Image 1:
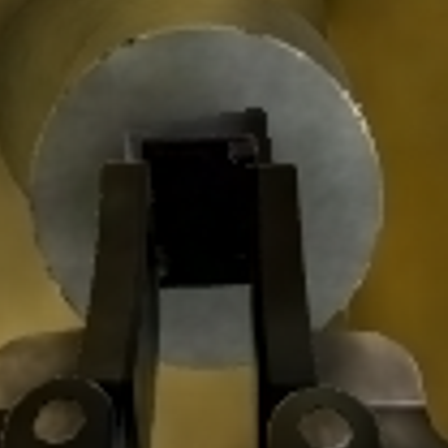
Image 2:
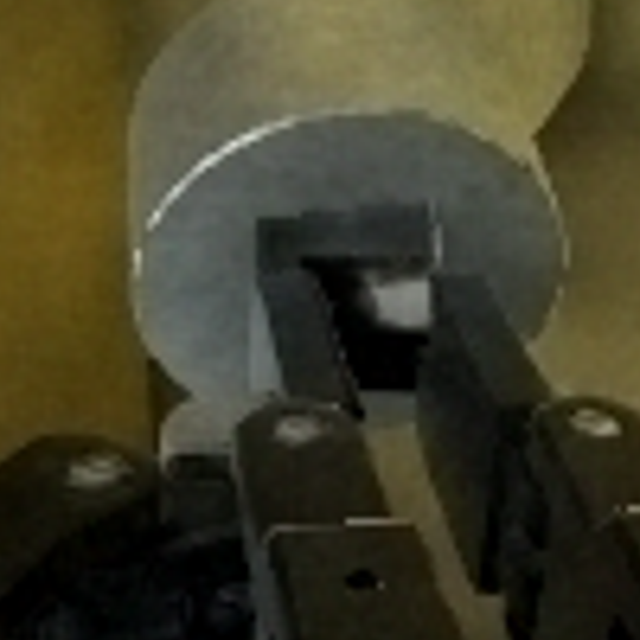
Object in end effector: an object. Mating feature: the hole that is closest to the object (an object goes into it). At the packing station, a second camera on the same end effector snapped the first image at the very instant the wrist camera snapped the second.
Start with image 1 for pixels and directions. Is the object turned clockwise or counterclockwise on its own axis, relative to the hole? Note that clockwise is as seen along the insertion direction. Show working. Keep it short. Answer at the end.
Across its leading end, its midline runs from [139, 201] to [255, 200]
Matched to the hole, that would run from [140, 210] to [255, 192]
So it's rolled about 9° clockwise
=> clockwise
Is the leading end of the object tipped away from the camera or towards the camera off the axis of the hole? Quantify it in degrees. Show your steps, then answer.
If it were straight, the object would be seen about 23° from end-on
It's seen about 27° from end-on
Its back end leans 27 - 23 = 4° away from the camera, so its leading end points towards the camera
=> towards, 4°
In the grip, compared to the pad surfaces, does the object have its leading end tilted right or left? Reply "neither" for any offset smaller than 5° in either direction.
neither
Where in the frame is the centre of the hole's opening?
[204, 200]
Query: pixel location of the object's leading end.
[197, 201]
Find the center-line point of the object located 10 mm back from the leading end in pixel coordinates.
[197, 234]
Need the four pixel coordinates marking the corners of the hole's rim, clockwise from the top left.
[118, 129], [264, 106], [291, 271], [147, 292]
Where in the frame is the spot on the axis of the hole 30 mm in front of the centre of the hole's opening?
[201, 296]
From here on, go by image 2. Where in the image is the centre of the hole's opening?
[352, 290]
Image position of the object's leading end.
[363, 322]
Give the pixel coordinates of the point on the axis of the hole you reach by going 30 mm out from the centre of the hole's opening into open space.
[384, 476]
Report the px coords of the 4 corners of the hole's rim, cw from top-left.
[252, 219], [442, 199], [441, 354], [269, 372]
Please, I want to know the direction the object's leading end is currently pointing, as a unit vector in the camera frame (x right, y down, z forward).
[0.05, -0.67, 0.74]
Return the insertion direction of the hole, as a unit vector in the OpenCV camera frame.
[0.02, -0.72, 0.69]
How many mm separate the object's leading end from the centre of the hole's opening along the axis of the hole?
4.1 mm
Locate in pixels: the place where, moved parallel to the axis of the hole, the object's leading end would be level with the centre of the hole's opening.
[359, 299]
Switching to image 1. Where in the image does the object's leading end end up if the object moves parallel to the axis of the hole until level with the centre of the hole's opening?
[198, 190]
